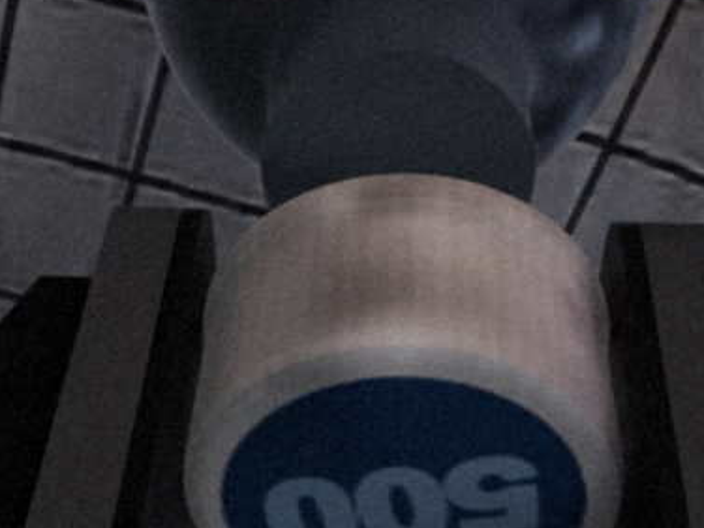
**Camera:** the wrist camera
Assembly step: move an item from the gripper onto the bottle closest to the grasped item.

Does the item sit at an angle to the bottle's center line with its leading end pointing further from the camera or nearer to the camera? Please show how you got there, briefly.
If it were straight, the item would be seen about 39° from end-on
It's seen about 43° from end-on
Its rear end leans 43 - 39 = 4° further from the camera, so its leading end points nearer to the camera
Final answer: Nearer

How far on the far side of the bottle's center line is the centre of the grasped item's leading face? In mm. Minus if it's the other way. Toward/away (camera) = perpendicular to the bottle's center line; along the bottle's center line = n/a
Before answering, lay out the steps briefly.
Leading end at [406, 332], bottle at [398, 173]
Gap along the axis ≈ 22.6 mm
Pushed straight on, it lands at [405, 175]
Its miss has a component of 2.1 px further from the camera
Scale that way ≈ 9.25 px/mm
Offset = 2.1 / 9.25 = 0.2 mm
Final answer: +0.2
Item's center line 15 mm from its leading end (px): [404, 482]
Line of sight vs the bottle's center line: 33 degrees
